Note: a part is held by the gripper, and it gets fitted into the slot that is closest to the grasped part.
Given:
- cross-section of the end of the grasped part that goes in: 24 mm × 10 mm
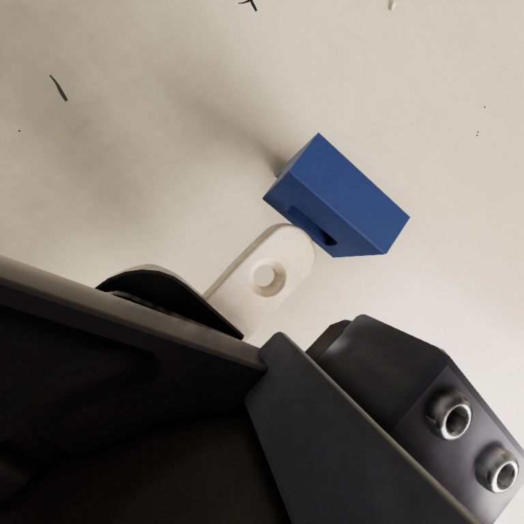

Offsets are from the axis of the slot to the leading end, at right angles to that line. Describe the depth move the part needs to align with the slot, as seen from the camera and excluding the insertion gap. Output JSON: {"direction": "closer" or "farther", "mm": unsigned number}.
{"direction": "farther", "mm": 2.2}
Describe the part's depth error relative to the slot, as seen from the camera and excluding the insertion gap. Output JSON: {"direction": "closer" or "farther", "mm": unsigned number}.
{"direction": "closer", "mm": 2.2}
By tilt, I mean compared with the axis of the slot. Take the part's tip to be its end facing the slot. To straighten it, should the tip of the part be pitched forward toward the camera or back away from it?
The tip should be pitched back away from the camera.
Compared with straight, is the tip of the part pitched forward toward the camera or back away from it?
The tip is pitched forward toward the camera.
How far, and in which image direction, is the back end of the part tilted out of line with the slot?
9° to the left
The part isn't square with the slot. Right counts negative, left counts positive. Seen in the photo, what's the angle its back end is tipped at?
9°
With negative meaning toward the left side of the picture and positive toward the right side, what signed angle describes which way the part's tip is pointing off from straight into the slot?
+9°
